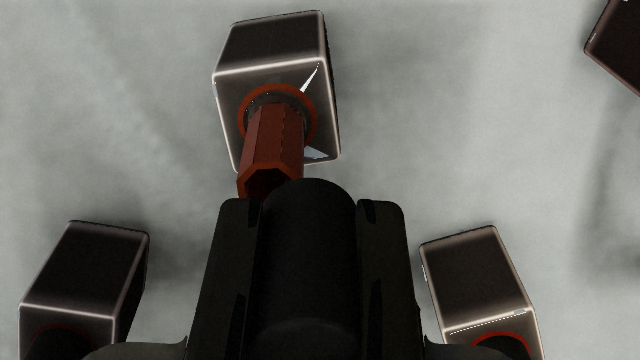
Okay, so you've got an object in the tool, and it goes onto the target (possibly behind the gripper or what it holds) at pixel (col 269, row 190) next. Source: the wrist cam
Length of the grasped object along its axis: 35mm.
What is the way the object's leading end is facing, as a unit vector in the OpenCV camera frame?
[-0.01, -0.49, 0.87]

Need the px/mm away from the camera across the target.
4.7

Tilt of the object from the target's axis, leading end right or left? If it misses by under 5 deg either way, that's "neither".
neither

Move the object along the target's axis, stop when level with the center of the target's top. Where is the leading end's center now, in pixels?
(309, 190)

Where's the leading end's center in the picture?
(309, 219)

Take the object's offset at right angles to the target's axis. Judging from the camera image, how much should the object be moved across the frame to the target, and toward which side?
7.3 mm toward the left

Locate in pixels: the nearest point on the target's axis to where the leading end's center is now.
(266, 219)

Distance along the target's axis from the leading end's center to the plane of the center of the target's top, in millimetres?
10.1 mm

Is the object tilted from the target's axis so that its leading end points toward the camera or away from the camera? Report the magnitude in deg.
1 deg toward

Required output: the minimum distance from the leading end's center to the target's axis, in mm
7.3

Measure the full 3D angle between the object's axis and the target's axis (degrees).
1
